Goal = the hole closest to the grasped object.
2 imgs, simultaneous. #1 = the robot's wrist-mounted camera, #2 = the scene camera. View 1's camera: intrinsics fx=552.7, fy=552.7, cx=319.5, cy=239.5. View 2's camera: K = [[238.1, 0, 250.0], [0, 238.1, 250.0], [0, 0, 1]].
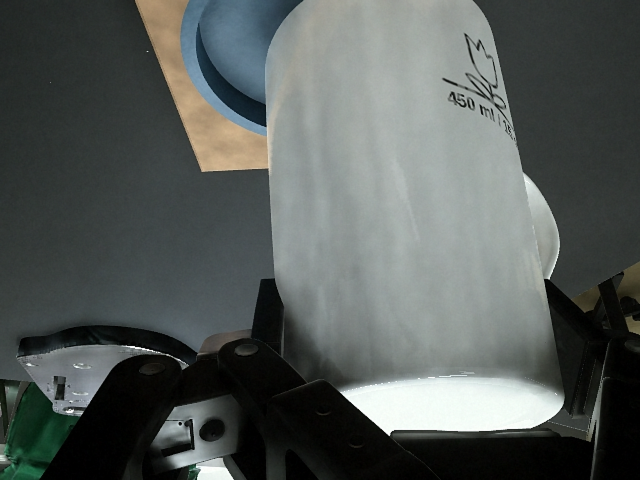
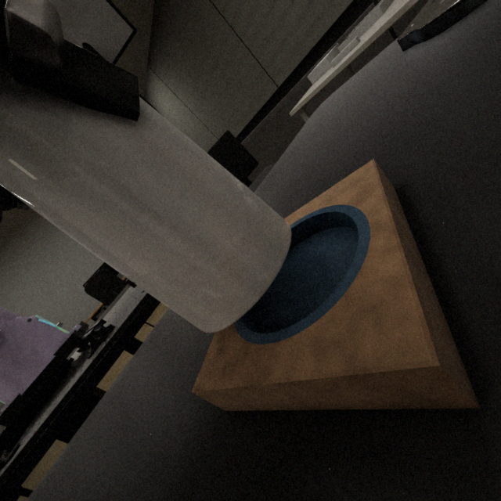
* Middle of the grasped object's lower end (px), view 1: x=378, y=74
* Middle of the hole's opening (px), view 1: x=307, y=58
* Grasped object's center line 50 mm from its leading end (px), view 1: x=391, y=178
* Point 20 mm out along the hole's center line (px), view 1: x=307, y=95
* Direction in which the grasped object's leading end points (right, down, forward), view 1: [-0.03, -0.84, 0.54]
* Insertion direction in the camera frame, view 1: [-0.01, -0.85, 0.52]
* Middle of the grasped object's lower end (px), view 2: x=241, y=272
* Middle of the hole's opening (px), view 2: x=289, y=266
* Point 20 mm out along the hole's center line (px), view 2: x=266, y=245
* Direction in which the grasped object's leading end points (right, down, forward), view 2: [0.72, 0.60, 0.33]
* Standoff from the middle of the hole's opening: 14.5 mm
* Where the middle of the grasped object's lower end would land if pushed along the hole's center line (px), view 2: x=257, y=285
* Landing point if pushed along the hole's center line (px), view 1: x=375, y=48
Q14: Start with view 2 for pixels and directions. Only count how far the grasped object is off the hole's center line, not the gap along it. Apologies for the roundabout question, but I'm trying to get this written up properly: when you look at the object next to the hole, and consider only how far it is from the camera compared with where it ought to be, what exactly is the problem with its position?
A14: It's too far from the camera
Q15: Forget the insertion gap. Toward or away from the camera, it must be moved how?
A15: Toward the camera
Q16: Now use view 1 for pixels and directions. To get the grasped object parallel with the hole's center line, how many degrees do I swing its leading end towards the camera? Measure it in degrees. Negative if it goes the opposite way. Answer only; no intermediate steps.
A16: 1
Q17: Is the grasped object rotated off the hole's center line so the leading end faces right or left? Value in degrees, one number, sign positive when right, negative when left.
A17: -1
